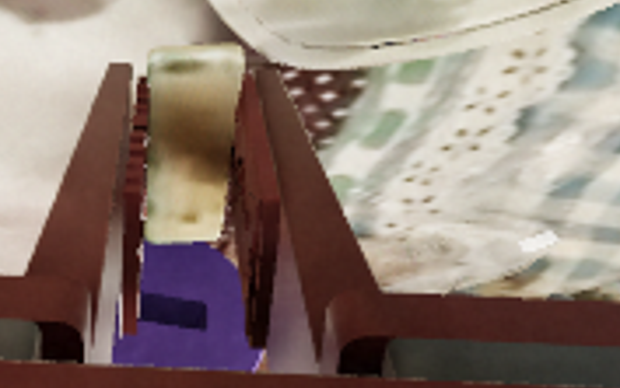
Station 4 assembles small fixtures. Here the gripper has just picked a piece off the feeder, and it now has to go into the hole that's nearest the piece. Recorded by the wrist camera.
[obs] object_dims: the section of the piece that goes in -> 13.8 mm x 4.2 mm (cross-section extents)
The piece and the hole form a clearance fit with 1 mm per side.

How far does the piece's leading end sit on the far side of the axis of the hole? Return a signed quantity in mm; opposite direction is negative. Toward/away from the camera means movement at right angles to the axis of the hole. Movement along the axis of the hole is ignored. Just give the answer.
+8.5
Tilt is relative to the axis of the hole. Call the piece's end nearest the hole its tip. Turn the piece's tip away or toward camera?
away
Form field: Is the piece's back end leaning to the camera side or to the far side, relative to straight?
The back end leans 6° to the far side.
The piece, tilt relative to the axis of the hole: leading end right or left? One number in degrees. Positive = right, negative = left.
+13
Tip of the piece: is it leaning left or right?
Right.
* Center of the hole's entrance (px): [163, 309]
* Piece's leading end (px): [180, 237]
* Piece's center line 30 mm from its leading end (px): [189, 92]
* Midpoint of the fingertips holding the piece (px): [189, 131]
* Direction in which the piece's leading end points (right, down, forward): [-0.02, 0.82, 0.57]
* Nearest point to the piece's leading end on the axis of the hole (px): [176, 276]
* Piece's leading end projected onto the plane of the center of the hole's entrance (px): [168, 271]
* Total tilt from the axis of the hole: 14°
